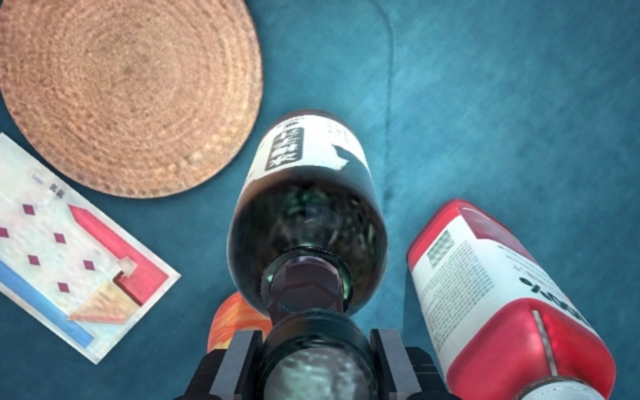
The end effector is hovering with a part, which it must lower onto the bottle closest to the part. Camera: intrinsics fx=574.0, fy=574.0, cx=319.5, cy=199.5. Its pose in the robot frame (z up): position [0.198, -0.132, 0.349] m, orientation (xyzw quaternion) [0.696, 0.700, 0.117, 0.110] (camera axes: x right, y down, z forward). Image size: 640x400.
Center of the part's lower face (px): x=316, y=361
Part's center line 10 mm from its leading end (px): x=316, y=379
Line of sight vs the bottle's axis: 30°
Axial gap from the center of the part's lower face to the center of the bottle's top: 31.2 mm
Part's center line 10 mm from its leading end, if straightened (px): x=316, y=385
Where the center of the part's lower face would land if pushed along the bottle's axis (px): x=315, y=302
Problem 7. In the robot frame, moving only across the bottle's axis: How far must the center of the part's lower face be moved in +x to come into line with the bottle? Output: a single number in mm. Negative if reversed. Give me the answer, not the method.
+4.4
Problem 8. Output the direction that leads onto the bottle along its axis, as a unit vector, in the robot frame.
[0.00, 0.00, -1.00]
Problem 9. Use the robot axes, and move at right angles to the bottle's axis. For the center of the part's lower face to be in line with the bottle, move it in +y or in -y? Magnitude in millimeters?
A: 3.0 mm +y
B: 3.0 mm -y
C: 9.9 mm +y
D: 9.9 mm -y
B
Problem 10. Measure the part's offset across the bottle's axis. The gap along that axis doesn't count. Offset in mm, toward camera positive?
4.4 mm
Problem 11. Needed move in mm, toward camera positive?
-4.4 mm
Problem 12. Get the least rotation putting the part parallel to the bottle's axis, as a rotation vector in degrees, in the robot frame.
[0, 9, 0]
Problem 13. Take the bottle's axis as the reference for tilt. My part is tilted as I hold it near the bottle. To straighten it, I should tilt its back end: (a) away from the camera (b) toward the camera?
a
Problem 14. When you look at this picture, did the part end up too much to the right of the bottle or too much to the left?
right
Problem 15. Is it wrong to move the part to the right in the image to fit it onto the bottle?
Yes
